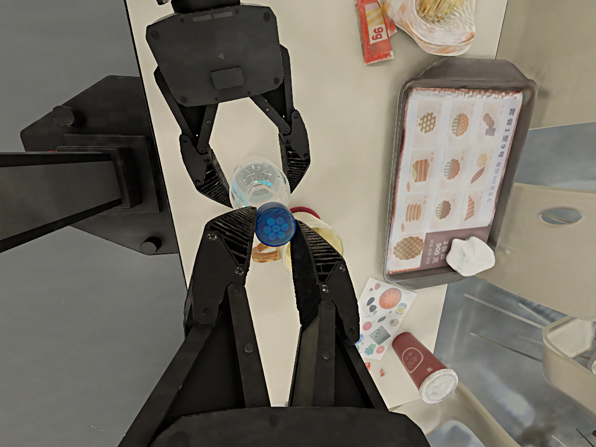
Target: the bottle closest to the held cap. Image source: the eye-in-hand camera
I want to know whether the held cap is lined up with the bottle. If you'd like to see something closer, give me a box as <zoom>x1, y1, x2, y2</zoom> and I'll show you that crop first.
<zoom>200, 150, 310, 260</zoom>
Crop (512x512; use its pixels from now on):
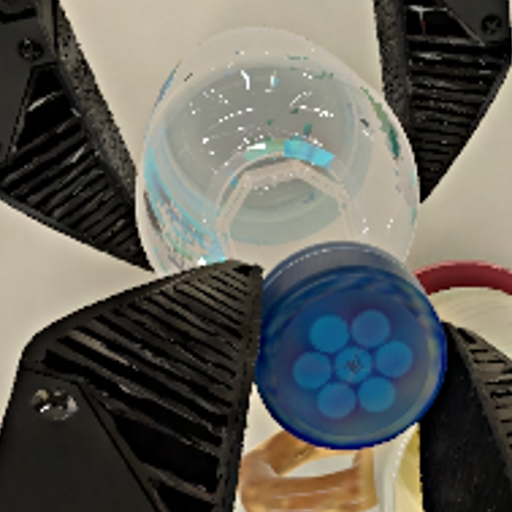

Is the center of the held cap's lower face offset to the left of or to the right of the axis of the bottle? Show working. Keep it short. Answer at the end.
Leading end at (339, 330), bottle at (290, 240)
Gap along the axis ≈ 19.8 mm
Pushed straight on, it lands at (328, 299)
Its miss has a component of 35.7 px to the right
Scale that way ≈ 5.51 px/mm
Offset = 35.7 / 5.51 = 6.5 mm
Answer: right

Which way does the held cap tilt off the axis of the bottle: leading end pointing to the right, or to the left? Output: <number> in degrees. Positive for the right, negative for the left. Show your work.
Leading end at (339, 330)
10 mm back along its center line: (347, 350)
If it were straight, that would be at (345, 348)
The difference has a component of 1.9 px to the right
At about 6.32 px/mm, that's 1.9 / 6.32 = 0.3 mm
Its rear end leans asin(0.3 / 10) = 2° that way, so its leading end points to the left
Answer: -2

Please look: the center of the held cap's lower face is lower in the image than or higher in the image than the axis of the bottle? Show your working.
Leading end at (339, 330), bottle at (290, 240)
Gap along the axis ≈ 19.8 mm
Pushed straight on, it lands at (328, 299)
Its miss has a component of 61.4 px toward the bottom of the picture
Scale that way ≈ 5.33 px/mm
Offset = 61.4 / 5.33 = 11.5 mm
Answer: lower

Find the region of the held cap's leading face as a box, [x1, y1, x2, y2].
[244, 239, 430, 416]

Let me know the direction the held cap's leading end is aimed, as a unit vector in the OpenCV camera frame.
[-0.23, -0.33, 0.92]

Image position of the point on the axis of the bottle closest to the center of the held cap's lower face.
(297, 265)

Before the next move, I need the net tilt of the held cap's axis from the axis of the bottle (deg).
3 degrees
